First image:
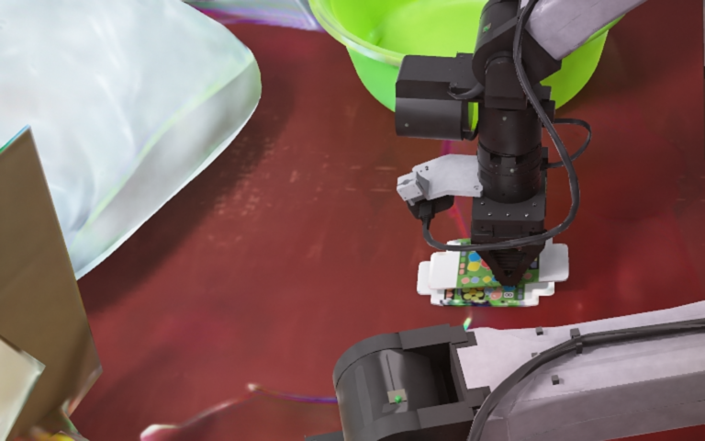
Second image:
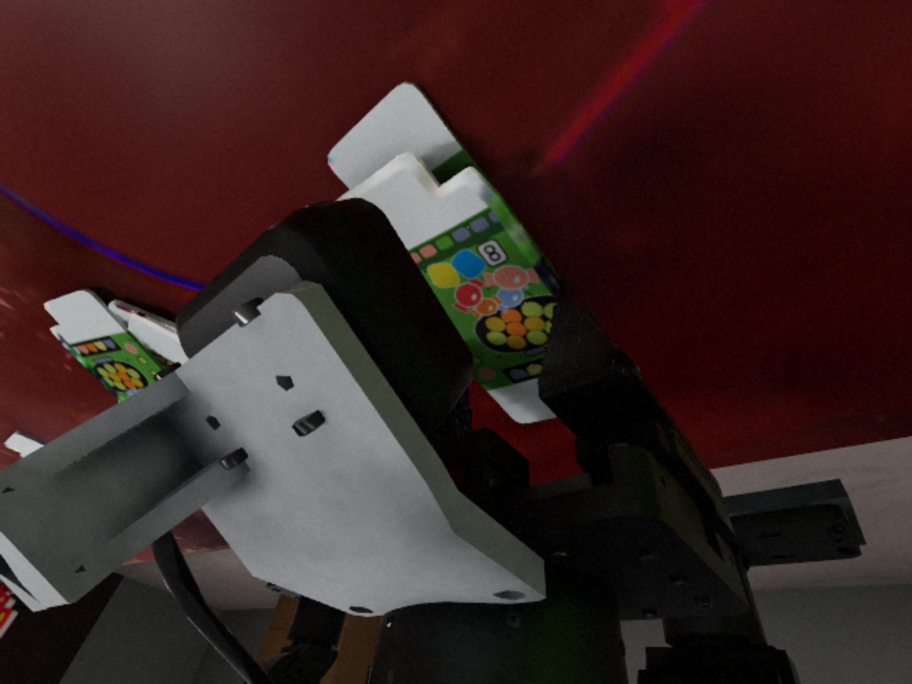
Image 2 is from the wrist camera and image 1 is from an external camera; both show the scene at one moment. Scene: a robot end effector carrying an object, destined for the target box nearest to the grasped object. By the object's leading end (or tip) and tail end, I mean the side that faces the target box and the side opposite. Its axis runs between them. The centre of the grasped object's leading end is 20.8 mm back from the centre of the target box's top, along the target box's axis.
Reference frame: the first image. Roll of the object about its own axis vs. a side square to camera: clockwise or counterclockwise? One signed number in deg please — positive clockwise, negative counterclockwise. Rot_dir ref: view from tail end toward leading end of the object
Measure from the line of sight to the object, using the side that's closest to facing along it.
+9
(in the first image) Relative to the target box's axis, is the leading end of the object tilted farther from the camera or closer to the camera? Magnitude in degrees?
5 deg farther
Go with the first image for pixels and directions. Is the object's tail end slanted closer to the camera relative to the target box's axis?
Yes
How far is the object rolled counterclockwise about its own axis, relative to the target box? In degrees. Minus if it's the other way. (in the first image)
+1
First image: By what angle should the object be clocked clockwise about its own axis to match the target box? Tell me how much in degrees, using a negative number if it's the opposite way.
+1
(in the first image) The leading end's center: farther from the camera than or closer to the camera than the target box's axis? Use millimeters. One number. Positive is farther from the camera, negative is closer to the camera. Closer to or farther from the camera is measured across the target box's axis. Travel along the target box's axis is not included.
+6.6
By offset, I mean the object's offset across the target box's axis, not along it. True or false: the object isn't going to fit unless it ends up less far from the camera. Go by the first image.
True
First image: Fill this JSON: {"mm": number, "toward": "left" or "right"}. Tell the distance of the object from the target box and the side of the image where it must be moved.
{"mm": 13.3, "toward": "left"}
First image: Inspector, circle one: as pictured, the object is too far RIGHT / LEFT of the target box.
Right
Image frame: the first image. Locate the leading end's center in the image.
[498, 261]
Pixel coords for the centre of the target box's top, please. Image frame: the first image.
[485, 282]
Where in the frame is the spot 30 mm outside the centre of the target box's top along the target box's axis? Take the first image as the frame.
[484, 260]
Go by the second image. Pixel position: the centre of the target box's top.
[463, 265]
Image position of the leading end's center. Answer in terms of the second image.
[491, 309]
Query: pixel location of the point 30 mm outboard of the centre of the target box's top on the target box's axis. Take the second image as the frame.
[453, 312]
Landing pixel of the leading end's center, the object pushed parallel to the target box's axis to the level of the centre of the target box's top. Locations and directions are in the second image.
[494, 278]
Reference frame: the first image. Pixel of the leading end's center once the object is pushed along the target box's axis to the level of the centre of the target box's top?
[499, 276]
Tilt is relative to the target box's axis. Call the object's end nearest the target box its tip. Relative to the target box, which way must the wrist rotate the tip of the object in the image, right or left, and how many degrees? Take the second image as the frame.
Left, 8 degrees
